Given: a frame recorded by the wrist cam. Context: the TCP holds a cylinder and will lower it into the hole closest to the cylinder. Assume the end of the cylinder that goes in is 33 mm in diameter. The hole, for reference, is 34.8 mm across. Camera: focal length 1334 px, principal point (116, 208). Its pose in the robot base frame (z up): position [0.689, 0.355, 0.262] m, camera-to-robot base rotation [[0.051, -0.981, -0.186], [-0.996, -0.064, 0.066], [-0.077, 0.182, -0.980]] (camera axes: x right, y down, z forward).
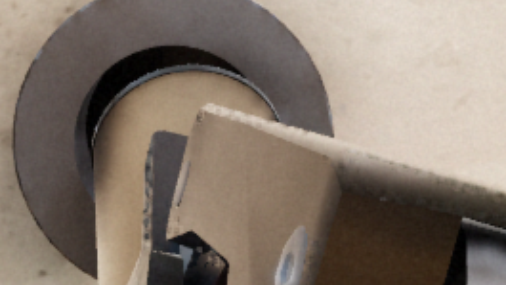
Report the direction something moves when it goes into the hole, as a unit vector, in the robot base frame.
[0.00, 0.00, -1.00]
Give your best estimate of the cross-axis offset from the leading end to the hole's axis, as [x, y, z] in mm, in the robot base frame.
[0.2, 3.0, 0.0]
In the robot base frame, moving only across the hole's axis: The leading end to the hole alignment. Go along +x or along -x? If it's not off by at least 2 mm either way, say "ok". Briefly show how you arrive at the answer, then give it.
Move right ≈ -3.0 mm, along [0.05, -1.00, 0.00]
Move toward the bottom of the picture ≈ -0.3 mm, along [-1.00, -0.05, 0.00]
x: -3.0 × 0.05 + -0.3 × -1.0 = 0.1 mm
So: ok
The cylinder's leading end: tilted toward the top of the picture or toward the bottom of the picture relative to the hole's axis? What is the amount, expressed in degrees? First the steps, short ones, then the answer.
Leading end at (187, 151)
10 mm back along its center line: (192, 180)
If it were straight, that would be at (185, 159)
The difference has a component of 21.3 px toward the bottom of the picture
At about 6.02 px/mm, that's 21.3 / 6.02 = 3.5 mm
Its rear end leans asin(3.5 / 10) = 20° that way, so its leading end points toward the top of the picture
So: Up, 20°
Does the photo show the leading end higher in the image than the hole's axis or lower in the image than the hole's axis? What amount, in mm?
Lower, 0.3 mm
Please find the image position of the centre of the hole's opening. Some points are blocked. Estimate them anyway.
(171, 143)
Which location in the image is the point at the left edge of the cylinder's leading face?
(90, 155)
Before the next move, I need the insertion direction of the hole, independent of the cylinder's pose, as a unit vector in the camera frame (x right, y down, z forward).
[0.08, -0.18, 0.98]
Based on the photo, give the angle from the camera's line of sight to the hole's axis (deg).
8°
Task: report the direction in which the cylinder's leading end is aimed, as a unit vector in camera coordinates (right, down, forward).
[-0.04, -0.52, 0.85]
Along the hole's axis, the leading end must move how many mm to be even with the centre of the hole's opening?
Can't tell exactly when looking along the axis: about 0 to 24 mm. A side view would help.
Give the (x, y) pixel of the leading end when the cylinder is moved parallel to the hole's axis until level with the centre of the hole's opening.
(188, 145)
